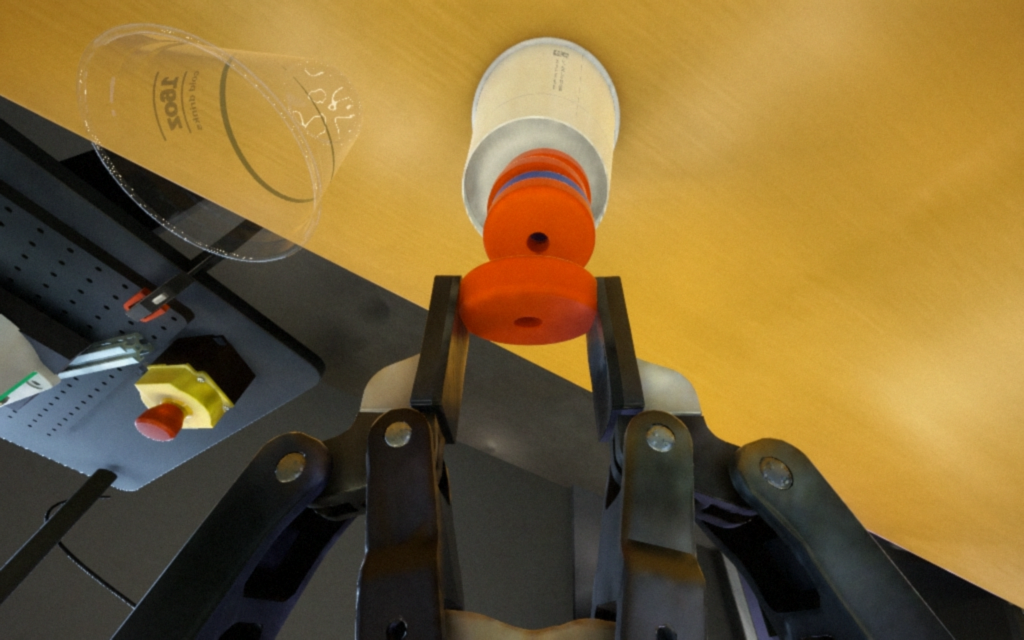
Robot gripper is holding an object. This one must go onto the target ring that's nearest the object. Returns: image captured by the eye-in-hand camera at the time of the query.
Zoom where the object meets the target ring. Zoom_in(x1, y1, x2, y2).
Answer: zoom_in(400, 120, 680, 400)
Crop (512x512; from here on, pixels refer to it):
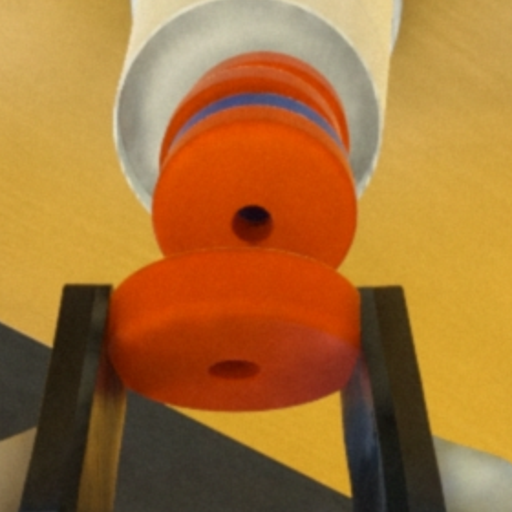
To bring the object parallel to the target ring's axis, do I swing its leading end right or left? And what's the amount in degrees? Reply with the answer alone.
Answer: Right, 6°
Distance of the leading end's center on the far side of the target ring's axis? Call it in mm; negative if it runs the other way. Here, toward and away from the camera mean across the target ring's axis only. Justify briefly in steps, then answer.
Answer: Leading end at (234, 310), target ring at (252, 225)
Gap along the axis ≈ 29.8 mm
Pushed straight on, it lands at (246, 215)
Its miss has a component of 9.3 px toward the camera
Scale that way ≈ 5.0 px/mm
Offset = 9.3 / 5.0 = 1.9 mm
Answer: -1.9
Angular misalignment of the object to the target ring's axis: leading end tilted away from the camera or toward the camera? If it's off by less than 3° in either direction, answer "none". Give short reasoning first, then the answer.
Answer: Leading end at (234, 310)
10 mm back along its center line: (234, 372)
If it were straight, that would be at (229, 351)
The difference has a component of 25.2 px away from the camera
At about 5.53 px/mm, that's 25.2 / 5.53 = 4.6 mm
Its rear end leans asin(4.6 / 10) = 27° that way, so its leading end points toward the camera
Answer: Toward
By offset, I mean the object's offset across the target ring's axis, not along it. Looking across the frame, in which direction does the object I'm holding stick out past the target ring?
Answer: To the left.
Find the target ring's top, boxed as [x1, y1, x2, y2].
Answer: [150, 125, 356, 309]
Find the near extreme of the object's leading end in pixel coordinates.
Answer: (249, 241)
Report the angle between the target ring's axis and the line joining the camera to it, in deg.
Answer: 29°
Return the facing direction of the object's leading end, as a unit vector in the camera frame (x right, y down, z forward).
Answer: [0.02, -0.92, 0.40]
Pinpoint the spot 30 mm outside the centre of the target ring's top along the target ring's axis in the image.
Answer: (242, 322)
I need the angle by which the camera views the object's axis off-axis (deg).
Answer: 62°
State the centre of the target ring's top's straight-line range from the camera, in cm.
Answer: 13.8 cm
